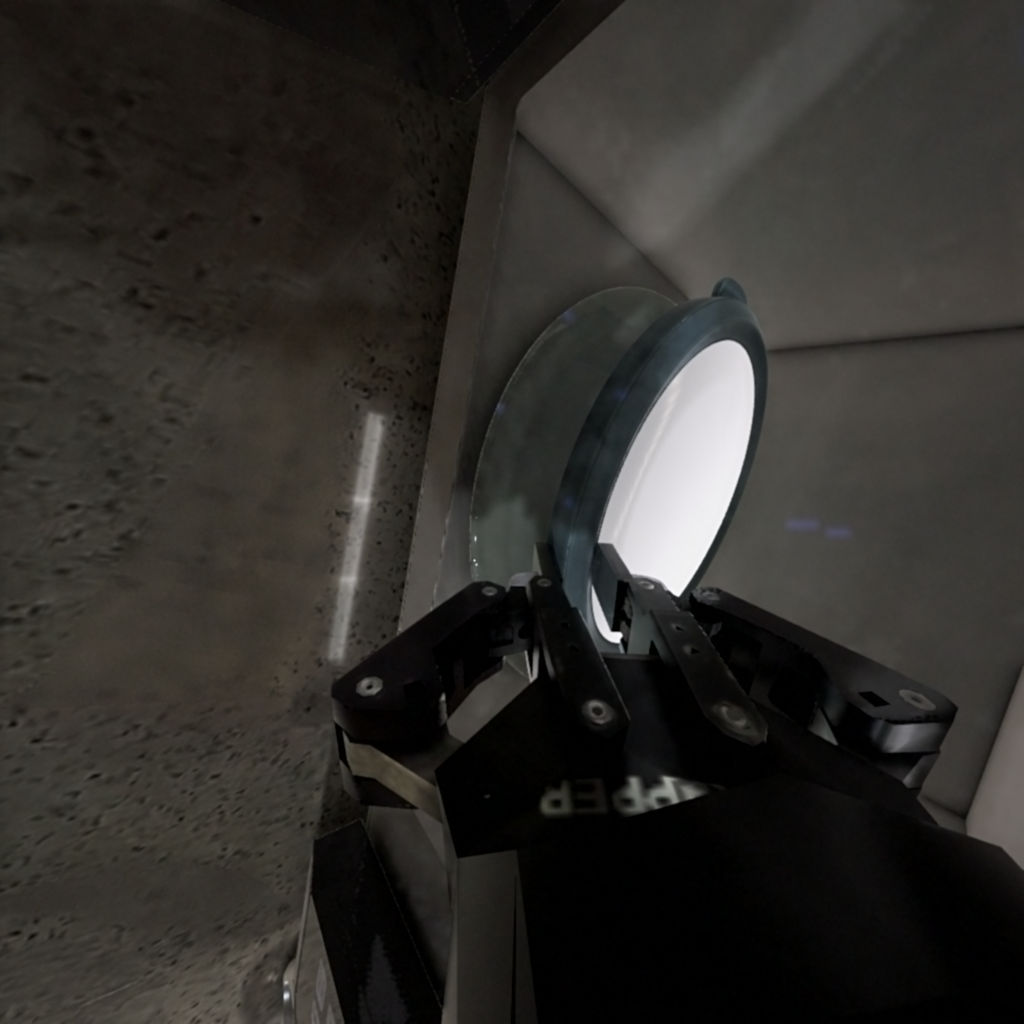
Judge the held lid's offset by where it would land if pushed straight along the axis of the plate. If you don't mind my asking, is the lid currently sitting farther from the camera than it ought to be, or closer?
closer
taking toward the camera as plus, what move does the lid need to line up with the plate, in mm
-9.5 mm
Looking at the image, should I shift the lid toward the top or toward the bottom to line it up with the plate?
Shift it toward the bottom of the image.
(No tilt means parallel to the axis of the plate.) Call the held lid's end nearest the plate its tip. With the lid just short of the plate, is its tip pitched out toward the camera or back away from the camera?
Out toward the camera
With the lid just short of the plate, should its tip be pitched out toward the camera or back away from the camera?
Back away from the camera
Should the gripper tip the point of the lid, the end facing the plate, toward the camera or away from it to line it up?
Away from it
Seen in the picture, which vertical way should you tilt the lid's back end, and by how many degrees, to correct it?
Up, 7.1°
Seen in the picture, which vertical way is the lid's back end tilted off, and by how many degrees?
Down, 7.1°
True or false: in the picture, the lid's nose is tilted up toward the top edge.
True
